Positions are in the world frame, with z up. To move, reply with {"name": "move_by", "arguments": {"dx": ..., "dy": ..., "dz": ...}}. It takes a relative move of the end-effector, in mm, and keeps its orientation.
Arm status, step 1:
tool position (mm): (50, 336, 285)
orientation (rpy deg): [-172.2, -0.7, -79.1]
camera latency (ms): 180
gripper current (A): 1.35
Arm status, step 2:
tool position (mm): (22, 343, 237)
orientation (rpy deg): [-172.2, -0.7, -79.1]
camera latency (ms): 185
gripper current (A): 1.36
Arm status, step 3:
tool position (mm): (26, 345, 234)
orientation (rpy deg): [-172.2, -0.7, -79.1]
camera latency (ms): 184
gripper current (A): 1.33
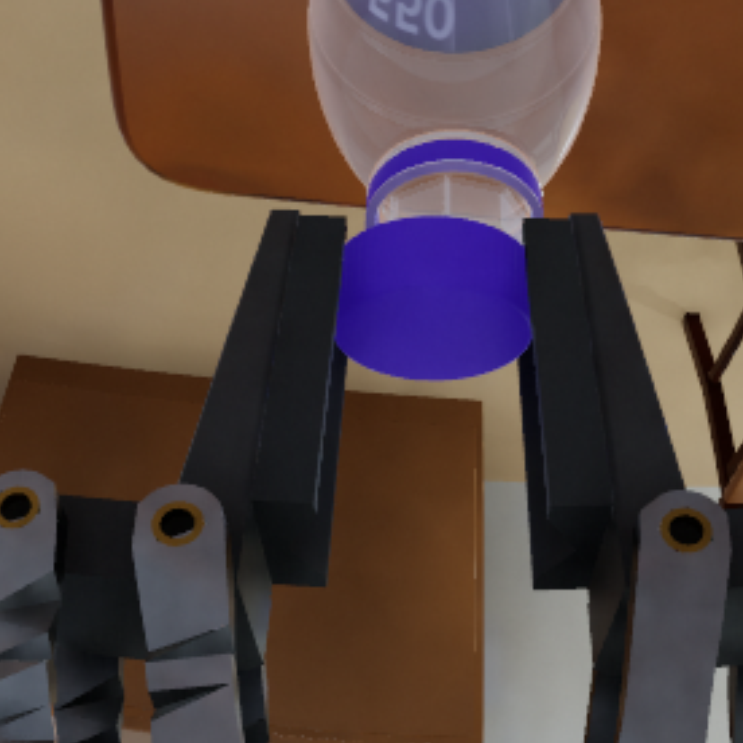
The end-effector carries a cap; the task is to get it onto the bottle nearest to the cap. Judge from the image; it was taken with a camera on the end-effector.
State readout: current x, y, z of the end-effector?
(26, 345, 234)

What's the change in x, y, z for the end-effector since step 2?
(4, 2, -3)

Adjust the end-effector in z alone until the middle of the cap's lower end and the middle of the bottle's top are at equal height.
{"name": "move_by", "arguments": {"dx": 0, "dy": 0, "dz": -5}}

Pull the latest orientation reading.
[-172.2, -0.7, -79.1]
